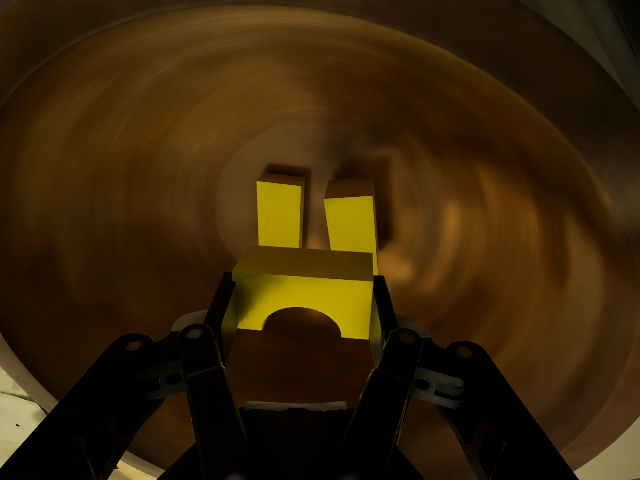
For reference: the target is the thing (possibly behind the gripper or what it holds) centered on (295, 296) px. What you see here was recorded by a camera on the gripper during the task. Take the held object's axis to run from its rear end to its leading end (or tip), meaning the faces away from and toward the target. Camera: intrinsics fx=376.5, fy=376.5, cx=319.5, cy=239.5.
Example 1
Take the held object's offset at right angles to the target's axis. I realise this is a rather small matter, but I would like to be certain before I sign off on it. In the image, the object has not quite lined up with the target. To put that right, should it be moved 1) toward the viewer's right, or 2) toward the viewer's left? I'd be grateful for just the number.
2
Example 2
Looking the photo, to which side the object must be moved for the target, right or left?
Left
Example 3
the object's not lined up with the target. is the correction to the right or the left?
to the left
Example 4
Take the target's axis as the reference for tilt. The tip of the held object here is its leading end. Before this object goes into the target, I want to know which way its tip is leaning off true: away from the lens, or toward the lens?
Away from the lens
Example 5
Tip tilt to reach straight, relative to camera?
10° toward the camera.
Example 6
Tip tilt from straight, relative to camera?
10° away from the camera.
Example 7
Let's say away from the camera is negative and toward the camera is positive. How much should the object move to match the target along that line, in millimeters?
-20.2 mm
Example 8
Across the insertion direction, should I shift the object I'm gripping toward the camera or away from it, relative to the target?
I should shift it away from the camera.
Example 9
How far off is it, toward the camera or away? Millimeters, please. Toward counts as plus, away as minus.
+20.2 mm
